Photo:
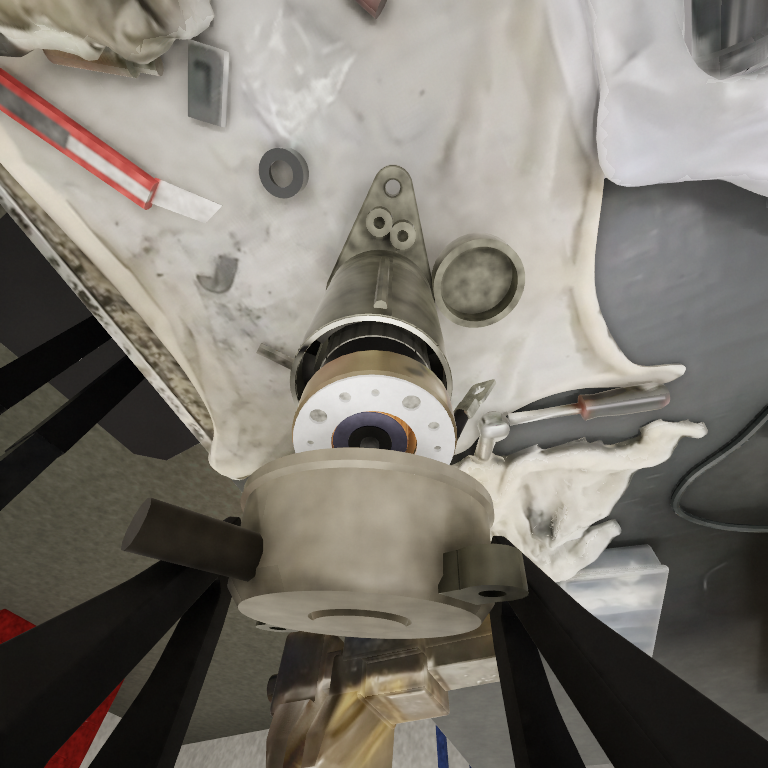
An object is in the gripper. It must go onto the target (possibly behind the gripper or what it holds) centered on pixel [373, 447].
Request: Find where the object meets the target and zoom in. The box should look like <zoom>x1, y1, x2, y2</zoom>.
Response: <zoom>200, 310, 560, 670</zoom>
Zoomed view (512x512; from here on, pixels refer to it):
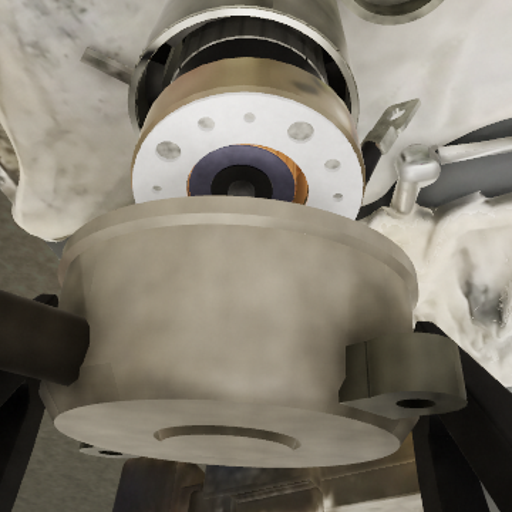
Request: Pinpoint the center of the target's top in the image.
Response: (247, 195)
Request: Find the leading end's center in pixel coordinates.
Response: (239, 285)
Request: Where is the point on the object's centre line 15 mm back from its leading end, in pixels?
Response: (233, 365)
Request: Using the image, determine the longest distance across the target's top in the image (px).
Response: 233
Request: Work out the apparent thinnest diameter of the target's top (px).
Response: 178
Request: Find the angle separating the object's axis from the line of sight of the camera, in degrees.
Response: 68.0
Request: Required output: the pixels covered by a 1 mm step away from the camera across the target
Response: 3.4
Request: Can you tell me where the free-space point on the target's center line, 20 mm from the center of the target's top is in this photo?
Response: (241, 263)
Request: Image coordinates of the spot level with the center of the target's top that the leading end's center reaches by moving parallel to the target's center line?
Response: (245, 213)
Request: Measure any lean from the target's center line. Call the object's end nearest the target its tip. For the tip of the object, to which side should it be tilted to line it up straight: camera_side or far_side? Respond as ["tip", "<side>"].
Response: ["tip", "far_side"]
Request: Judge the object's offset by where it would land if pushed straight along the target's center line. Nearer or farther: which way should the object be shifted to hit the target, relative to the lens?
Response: Nearer
